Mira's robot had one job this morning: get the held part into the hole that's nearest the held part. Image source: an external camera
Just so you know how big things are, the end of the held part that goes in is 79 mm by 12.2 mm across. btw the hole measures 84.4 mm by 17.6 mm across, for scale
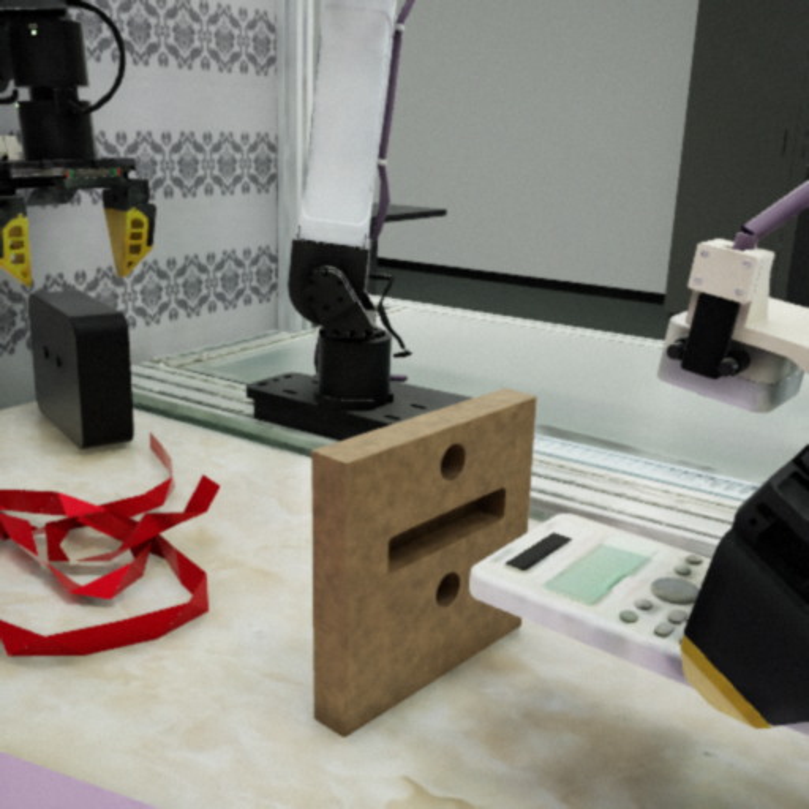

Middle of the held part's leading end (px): [515, 549]
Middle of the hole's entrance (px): [450, 527]
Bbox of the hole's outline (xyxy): [387, 485, 506, 575]
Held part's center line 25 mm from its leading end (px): [565, 567]
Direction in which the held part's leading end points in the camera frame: [-0.77, -0.21, 0.60]

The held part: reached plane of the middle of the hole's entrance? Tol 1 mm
No
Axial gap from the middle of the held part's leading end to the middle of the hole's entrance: 37.2 mm
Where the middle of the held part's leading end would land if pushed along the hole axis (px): [449, 523]
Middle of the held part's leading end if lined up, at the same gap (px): [515, 553]

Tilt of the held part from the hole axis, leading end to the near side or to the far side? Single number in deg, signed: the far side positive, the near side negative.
-3

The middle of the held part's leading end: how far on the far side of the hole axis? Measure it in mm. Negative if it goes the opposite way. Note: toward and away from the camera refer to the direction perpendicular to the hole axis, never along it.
-1.6

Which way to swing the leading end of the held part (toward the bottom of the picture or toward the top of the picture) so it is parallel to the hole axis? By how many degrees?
1° up

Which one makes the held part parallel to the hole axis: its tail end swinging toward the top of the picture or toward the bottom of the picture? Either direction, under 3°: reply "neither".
neither
